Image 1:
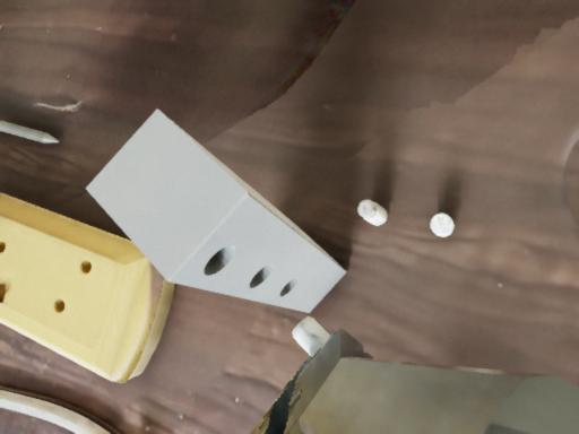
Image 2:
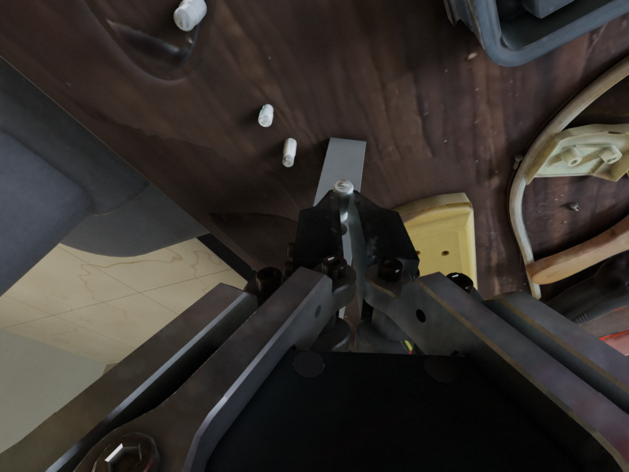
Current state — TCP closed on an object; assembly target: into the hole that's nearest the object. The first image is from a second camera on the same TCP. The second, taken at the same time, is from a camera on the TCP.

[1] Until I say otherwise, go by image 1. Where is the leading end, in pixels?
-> (301, 325)

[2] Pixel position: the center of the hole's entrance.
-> (261, 276)

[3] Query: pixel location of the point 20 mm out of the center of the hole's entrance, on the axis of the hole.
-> (311, 327)

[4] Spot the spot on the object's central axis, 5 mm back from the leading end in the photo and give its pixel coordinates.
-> (315, 340)

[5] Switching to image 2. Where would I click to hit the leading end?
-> (339, 216)

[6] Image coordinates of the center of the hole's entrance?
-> (338, 229)

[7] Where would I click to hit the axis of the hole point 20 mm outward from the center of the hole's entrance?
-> (341, 200)

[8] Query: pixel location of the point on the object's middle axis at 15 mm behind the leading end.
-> (342, 193)

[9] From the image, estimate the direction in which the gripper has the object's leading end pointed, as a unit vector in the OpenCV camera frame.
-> [-0.01, 0.58, 0.82]

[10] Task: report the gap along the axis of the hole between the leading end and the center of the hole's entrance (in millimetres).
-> 19.7 mm

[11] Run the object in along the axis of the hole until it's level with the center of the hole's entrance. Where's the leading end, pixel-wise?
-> (336, 244)

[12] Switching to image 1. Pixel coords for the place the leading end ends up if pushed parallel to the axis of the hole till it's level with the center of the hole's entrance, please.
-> (248, 272)

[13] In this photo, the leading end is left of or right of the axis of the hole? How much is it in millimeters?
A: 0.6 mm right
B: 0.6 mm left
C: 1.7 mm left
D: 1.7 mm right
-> C

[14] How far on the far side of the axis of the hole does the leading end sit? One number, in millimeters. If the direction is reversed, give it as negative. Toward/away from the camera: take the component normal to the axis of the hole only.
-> -9.7

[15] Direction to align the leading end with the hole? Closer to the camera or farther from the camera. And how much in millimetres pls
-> farther, 9.7 mm

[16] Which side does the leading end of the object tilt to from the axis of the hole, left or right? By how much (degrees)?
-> right, 1°

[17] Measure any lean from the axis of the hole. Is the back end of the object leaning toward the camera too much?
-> Yes

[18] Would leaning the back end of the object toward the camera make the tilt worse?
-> Yes
